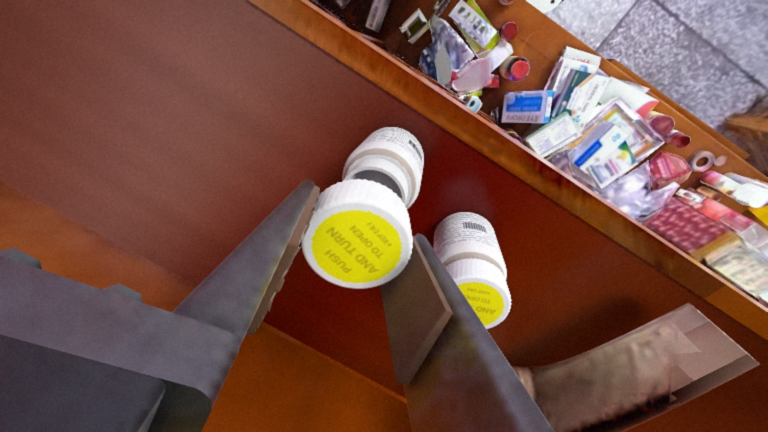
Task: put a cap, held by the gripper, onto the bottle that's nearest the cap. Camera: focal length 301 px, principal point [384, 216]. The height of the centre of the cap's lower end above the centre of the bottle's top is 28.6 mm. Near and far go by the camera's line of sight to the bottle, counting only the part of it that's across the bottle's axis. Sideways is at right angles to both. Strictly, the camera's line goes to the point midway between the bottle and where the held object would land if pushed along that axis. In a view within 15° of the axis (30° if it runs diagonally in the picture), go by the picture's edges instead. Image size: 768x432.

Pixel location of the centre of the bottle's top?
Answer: [371, 199]

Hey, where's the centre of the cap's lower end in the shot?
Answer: [359, 225]

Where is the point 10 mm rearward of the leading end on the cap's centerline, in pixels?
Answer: [357, 240]

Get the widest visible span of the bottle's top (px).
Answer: 68 px

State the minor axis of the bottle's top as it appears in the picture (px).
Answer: 60 px

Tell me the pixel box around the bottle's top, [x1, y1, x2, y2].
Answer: [339, 166, 405, 228]

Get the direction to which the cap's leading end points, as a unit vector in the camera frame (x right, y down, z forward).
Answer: [-0.01, -0.51, 0.86]

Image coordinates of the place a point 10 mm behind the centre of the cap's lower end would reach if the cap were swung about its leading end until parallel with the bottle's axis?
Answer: [352, 238]

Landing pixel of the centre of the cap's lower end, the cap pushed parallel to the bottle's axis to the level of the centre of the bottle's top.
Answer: [374, 196]
